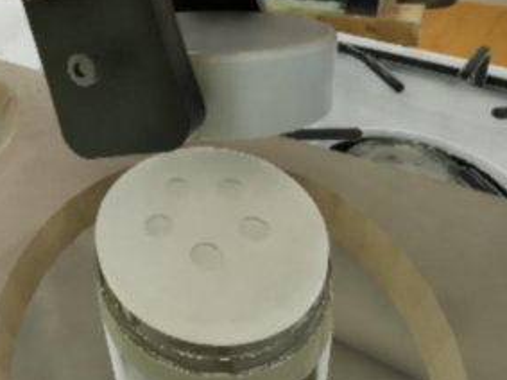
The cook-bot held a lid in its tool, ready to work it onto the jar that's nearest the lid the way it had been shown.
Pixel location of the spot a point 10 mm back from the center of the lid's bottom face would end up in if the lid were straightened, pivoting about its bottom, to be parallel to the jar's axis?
[203, 47]

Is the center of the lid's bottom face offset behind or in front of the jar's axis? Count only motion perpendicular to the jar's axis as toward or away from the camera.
Behind

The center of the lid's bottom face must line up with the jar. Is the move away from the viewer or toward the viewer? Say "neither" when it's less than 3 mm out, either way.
Toward

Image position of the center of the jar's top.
[204, 215]

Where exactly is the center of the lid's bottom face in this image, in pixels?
[206, 93]

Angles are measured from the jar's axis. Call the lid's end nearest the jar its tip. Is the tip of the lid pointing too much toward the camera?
Yes

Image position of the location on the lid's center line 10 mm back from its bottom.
[205, 43]

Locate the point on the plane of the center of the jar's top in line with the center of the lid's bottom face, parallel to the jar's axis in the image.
[209, 152]

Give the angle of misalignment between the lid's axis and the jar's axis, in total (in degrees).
14°

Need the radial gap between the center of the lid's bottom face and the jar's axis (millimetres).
17 mm
